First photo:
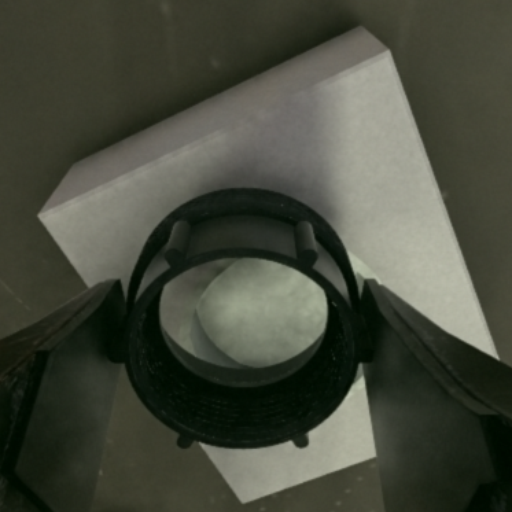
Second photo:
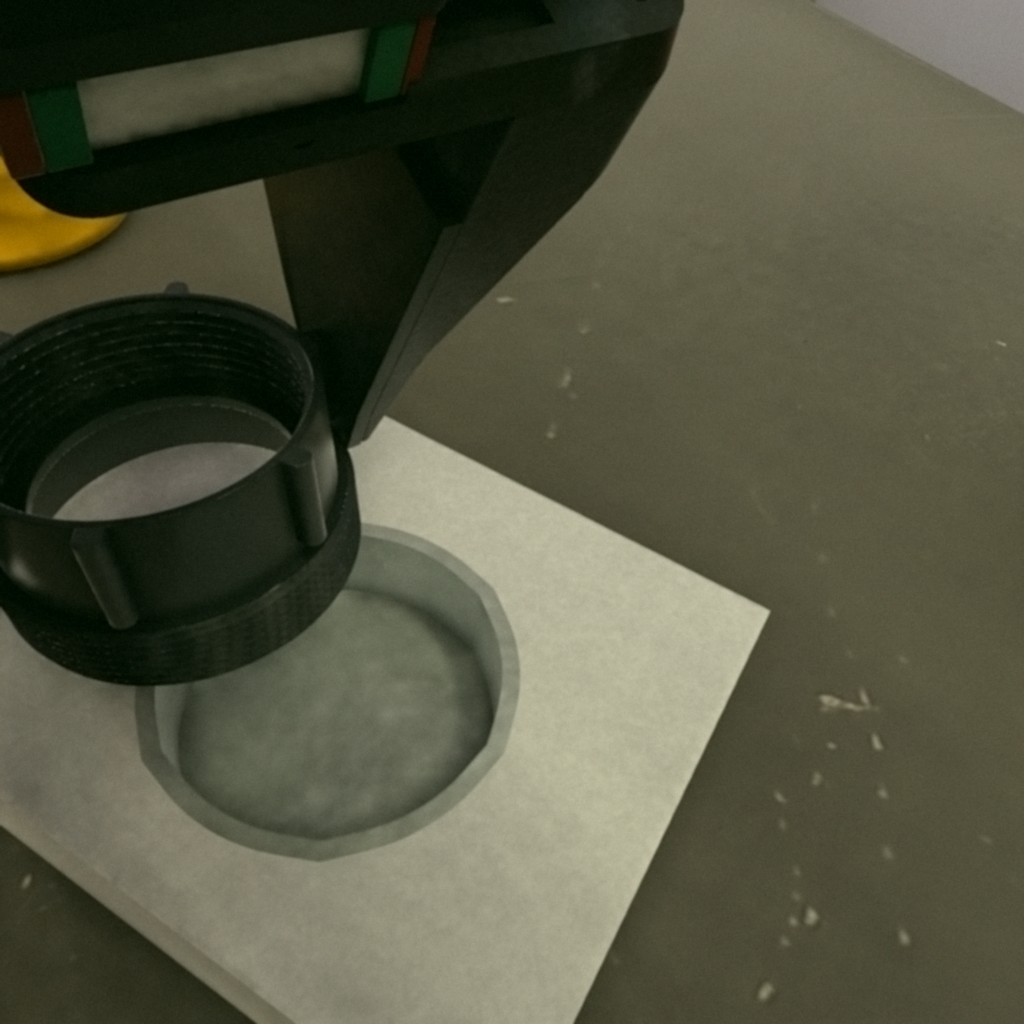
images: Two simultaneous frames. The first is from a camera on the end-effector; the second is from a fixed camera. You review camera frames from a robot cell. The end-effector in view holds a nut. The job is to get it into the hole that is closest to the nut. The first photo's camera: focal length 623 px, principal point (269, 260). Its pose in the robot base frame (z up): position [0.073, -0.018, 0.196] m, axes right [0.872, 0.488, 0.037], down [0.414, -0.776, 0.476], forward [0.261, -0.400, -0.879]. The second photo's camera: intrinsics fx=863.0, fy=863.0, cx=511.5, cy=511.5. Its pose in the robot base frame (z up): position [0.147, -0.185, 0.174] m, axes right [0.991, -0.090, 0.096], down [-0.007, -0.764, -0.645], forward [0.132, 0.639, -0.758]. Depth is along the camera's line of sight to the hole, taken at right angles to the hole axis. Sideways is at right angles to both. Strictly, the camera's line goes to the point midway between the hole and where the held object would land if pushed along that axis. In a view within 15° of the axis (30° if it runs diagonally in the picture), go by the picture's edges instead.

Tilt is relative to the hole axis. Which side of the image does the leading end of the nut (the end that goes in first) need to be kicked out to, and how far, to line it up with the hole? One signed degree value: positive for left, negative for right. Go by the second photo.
2°
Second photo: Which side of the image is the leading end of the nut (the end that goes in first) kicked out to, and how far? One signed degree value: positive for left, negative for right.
-2°
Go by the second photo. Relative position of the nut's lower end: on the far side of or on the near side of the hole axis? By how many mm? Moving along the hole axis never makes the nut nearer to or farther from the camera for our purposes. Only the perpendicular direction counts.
21 mm to the far side
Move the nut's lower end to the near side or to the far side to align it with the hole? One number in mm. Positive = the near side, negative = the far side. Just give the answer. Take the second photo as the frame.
21
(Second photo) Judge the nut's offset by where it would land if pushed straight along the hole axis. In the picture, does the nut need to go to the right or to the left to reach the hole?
It needs to go to the right.
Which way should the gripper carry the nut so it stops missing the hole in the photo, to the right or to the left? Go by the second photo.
It should carry it to the right.
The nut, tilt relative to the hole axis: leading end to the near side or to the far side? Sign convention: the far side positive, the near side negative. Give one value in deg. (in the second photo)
-4
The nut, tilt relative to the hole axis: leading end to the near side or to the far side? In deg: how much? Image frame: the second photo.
4° to the near side
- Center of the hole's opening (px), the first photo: (288, 334)
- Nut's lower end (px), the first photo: (245, 289)
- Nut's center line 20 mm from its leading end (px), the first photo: (244, 328)
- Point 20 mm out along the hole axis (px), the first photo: (292, 376)
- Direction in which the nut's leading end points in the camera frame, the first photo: [-0.02, -0.41, 0.91]
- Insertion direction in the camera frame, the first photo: [-0.04, -0.48, 0.88]
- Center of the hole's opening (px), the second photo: (334, 666)
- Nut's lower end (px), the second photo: (193, 544)
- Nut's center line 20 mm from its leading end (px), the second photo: (162, 456)
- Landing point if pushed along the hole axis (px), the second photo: (208, 594)
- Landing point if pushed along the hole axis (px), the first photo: (245, 263)
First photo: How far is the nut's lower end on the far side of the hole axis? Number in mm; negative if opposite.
-25
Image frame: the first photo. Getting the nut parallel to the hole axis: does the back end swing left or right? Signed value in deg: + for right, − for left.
1
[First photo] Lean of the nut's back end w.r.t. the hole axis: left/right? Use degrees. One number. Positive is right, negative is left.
-1
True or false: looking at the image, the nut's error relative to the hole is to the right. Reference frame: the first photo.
False
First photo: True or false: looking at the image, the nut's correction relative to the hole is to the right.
True
